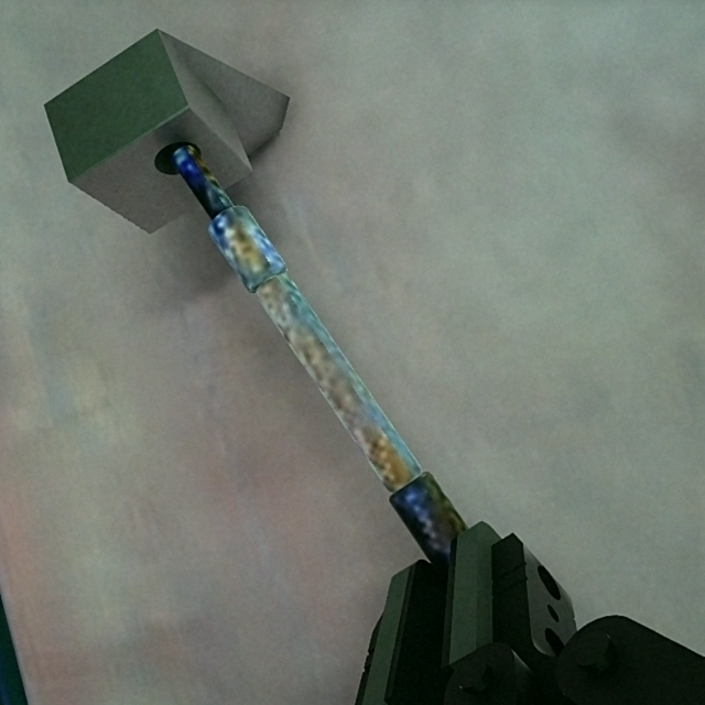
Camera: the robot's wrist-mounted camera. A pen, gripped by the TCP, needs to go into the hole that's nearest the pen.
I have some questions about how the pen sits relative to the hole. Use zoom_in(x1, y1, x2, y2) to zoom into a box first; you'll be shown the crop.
zoom_in(110, 100, 270, 260)
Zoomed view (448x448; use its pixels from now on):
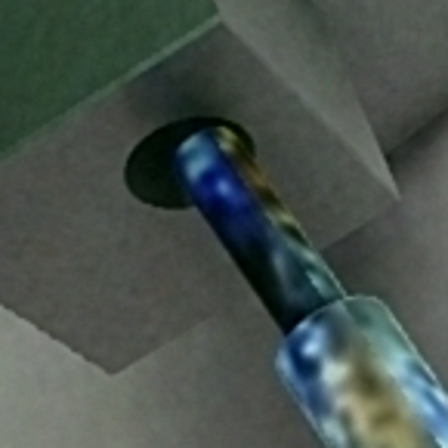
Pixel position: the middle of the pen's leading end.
(199, 146)
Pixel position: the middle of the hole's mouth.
(190, 164)
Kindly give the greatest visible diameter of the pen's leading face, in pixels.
74 px
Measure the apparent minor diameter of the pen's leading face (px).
38 px
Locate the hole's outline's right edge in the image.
(254, 142)
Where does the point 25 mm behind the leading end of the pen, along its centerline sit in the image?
(364, 388)
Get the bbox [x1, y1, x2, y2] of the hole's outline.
[123, 116, 255, 209]
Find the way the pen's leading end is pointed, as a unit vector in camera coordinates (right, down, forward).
[-0.56, -0.81, 0.15]
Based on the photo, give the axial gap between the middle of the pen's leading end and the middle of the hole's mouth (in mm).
1.1 mm
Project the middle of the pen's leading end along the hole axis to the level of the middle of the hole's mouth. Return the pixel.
(195, 135)
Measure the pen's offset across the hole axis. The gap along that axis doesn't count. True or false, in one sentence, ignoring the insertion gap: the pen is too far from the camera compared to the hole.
False, it is not too far from the camera.
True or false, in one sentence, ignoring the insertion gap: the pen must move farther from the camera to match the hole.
True, it must move farther from the camera.
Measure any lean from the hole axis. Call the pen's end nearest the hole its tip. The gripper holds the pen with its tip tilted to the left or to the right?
The tip is tilted to the left.
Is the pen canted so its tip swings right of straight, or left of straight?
Left
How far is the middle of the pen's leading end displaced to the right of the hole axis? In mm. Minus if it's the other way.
1.2
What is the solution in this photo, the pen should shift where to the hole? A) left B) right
A
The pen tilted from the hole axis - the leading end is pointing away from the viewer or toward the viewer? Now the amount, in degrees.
toward, 9°
